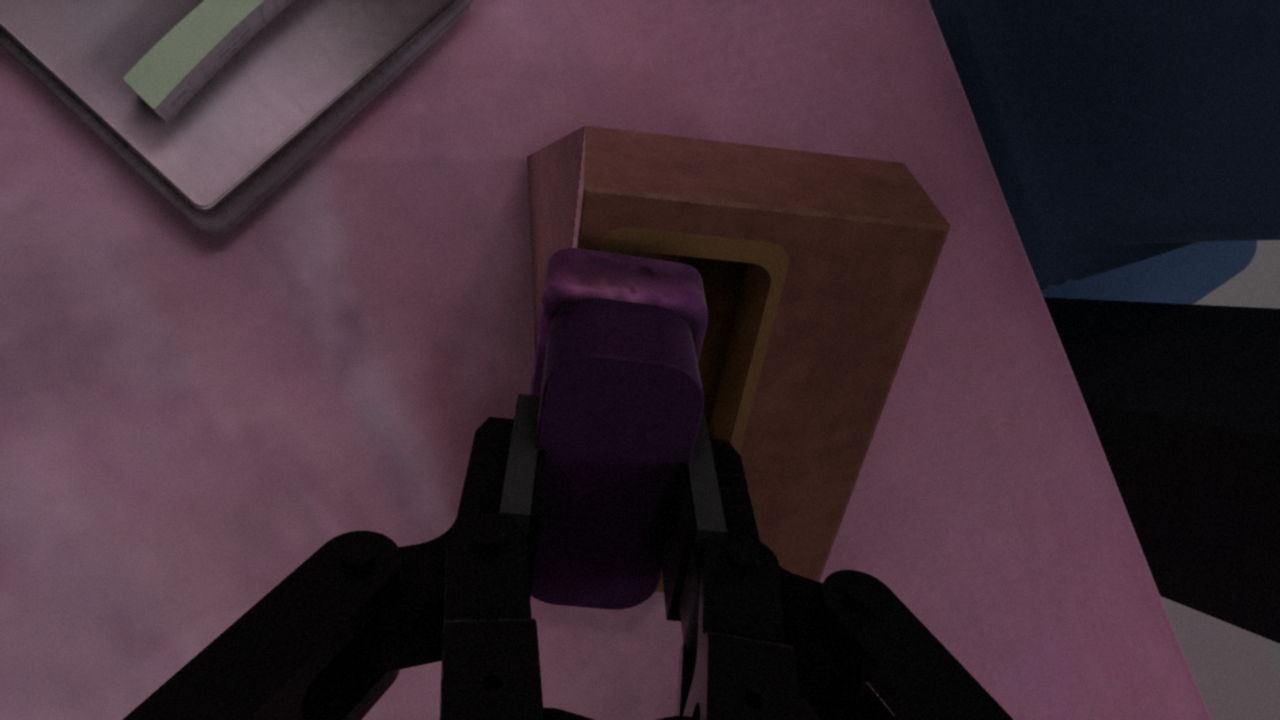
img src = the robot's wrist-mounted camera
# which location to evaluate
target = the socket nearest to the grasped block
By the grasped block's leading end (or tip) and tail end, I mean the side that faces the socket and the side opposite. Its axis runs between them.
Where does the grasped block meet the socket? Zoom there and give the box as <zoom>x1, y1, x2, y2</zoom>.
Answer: <zoom>460, 140, 940, 620</zoom>
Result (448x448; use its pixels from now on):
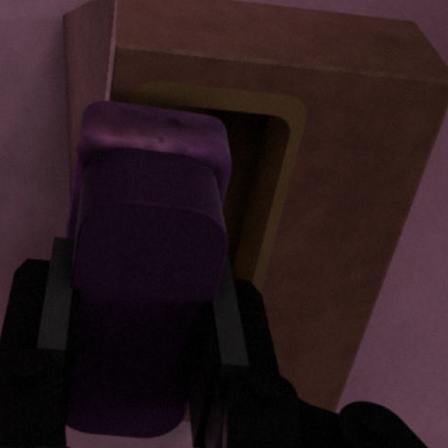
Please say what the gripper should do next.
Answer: Tilt the grasped block's tail end 3 degrees to the far side, pivoting on its leading end. Turn it 2 degrees counterclockwise, as seen from its tail end. Shift the grasped block 15.1 mm right and 8.3 mm to the far side. Then slide it straight in.
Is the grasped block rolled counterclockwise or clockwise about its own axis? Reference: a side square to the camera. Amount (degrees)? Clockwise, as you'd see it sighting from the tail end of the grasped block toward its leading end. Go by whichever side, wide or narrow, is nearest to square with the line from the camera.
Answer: Clockwise, 10 degrees
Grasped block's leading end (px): x=135, y=223
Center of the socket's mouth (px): x=197, y=224
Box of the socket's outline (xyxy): [114, 101, 294, 324]
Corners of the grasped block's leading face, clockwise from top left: x=85, y=94, x=228, y=115, x=177, y=330, x=55, y=317
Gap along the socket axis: 9.2 mm
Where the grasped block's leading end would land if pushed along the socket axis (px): x=135, y=201
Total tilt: 3 degrees
